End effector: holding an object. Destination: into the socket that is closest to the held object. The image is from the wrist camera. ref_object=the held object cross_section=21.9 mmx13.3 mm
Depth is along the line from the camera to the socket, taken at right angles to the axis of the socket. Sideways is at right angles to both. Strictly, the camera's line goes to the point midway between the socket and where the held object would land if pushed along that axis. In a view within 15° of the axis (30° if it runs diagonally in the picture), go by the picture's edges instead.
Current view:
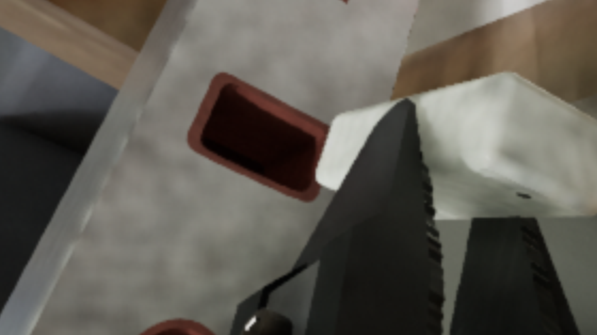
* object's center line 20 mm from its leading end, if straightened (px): (439, 138)
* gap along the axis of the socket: 21 mm
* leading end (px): (373, 168)
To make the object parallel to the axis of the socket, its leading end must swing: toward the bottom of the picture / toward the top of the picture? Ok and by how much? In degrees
down, 8°
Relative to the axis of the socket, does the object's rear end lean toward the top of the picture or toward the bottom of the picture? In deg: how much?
down, 8°
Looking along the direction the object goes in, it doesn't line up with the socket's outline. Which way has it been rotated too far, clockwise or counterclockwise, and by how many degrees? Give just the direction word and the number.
counterclockwise 4
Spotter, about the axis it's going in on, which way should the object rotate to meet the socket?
Clockwise
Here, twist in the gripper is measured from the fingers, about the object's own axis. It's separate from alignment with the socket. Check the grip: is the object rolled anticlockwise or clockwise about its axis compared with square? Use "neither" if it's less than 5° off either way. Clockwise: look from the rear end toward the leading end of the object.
anticlockwise
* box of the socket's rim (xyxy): [196, 79, 328, 196]
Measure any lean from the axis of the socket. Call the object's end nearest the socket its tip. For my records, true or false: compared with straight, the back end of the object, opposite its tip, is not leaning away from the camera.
True
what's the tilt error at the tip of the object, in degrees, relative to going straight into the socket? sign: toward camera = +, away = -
-7°
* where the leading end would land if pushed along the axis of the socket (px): (316, 194)
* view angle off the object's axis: 30°
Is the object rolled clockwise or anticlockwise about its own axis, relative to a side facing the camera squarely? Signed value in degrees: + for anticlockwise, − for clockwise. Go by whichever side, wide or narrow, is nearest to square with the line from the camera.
-27
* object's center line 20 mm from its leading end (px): (437, 160)
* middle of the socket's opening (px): (266, 138)
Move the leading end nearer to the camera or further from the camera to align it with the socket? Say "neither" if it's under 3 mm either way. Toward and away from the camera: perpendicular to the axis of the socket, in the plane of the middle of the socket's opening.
nearer
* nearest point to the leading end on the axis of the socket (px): (319, 105)
